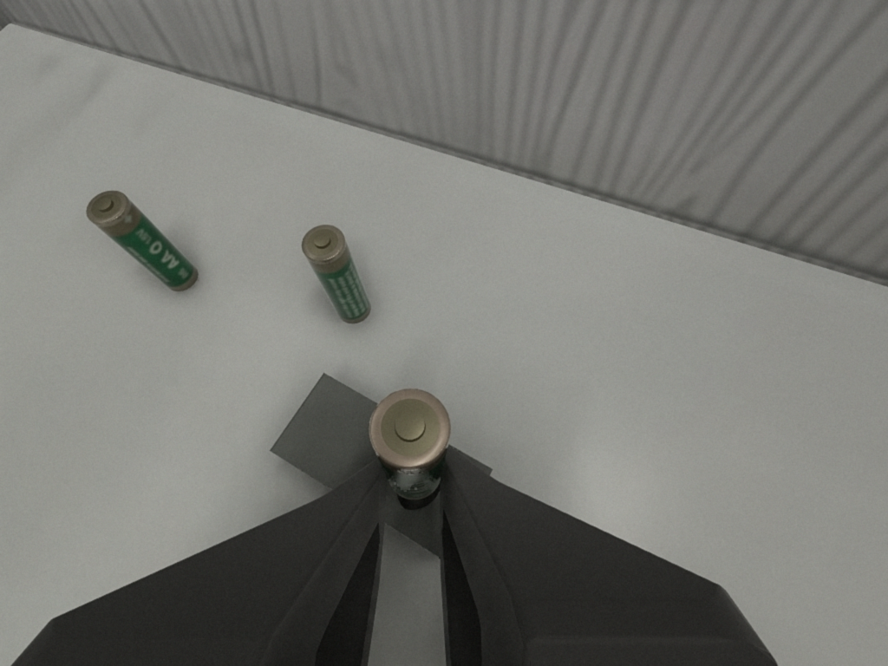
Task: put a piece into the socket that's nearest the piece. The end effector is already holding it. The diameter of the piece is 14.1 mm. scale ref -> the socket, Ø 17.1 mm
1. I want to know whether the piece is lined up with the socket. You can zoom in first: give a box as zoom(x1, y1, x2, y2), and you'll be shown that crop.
zoom(330, 380, 480, 530)
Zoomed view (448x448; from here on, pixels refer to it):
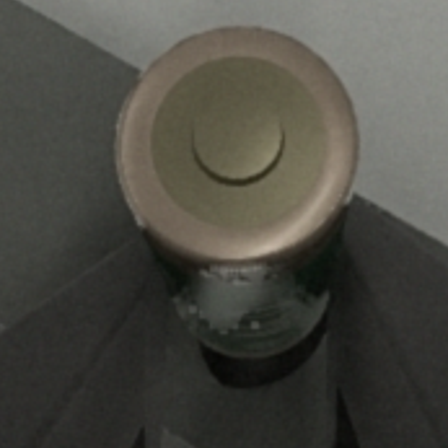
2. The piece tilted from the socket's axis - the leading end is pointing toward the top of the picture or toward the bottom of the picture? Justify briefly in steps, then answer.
Leading end at (251, 275)
50 mm back along its center line: (237, 135)
If it were straight, that would be at (168, 158)
The difference has a component of 23.6 px toward the top of the picture
At about 17.63 px/mm, that's 23.6 / 17.63 = 1.3 mm
Its top leans asin(1.3 / 50) = 1° that way, so its leading end points toward the bottom of the picture
=> down
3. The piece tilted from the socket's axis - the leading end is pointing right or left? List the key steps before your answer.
Leading end at (251, 275)
50 mm back along its center line: (237, 135)
If it were straight, that would be at (168, 158)
The difference has a component of 67.9 px right
At about 17.6 px/mm, that's 67.9 / 17.6 = 3.9 mm
Its top leans asin(3.9 / 50) = 4° that way, so its leading end points left
=> left
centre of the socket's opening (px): (245, 293)
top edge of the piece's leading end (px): (253, 195)
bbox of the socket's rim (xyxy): [157, 203, 334, 388]
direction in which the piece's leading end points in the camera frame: [-0.04, 0.42, 0.91]
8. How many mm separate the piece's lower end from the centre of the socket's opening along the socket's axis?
Hard to tell when looking along the axis: probably 0 to 16 mm. A side view would help.
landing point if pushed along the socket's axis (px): (263, 291)
